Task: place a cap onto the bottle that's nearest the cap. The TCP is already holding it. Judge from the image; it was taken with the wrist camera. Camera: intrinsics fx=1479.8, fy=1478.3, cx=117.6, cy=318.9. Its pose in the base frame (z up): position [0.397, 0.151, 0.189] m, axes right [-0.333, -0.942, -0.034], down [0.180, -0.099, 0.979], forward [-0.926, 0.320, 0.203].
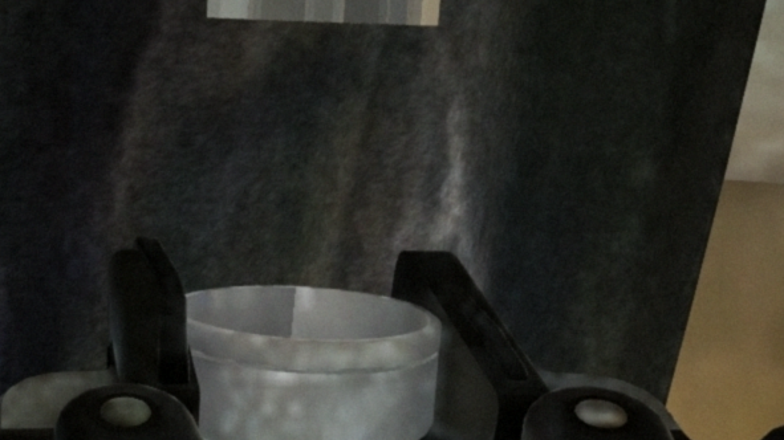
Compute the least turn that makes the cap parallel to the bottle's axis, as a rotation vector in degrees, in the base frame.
[0, 1, 0]

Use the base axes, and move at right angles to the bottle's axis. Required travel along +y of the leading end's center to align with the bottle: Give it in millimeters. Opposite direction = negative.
0

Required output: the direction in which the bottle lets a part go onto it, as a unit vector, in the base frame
[0.00, 0.00, -1.00]

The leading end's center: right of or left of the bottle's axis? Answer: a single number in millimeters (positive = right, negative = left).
0

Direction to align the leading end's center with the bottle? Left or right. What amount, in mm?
0 mm

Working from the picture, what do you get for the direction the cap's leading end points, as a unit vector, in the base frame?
[0.01, 0.00, -1.00]
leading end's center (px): (302, 311)
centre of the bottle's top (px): (323, 21)
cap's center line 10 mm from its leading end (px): (297, 402)
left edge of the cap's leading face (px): (166, 303)
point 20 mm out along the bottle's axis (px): (311, 217)
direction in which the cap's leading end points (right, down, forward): [0.03, -0.98, -0.21]
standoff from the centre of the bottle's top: 30 mm
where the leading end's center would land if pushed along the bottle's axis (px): (320, 21)
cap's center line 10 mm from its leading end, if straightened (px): (297, 403)
